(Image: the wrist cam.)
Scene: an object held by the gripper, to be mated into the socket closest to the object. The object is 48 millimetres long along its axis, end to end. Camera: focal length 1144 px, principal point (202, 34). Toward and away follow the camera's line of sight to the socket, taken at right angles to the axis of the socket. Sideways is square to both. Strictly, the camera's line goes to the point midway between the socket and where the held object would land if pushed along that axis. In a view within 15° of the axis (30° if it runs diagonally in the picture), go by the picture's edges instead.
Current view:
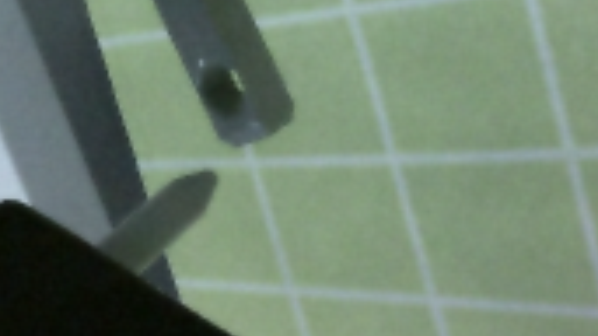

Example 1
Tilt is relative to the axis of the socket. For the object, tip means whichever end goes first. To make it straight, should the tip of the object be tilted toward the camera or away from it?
The tip should be tilted 3° toward the camera.
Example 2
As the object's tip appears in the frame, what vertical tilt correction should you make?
Tip tilted down
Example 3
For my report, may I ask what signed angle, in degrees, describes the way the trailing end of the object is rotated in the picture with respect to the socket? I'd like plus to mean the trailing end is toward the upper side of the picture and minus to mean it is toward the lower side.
-6°
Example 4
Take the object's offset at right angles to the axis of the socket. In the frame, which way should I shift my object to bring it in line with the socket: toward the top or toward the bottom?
top
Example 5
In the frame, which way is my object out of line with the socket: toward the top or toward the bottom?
bottom
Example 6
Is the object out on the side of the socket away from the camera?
No
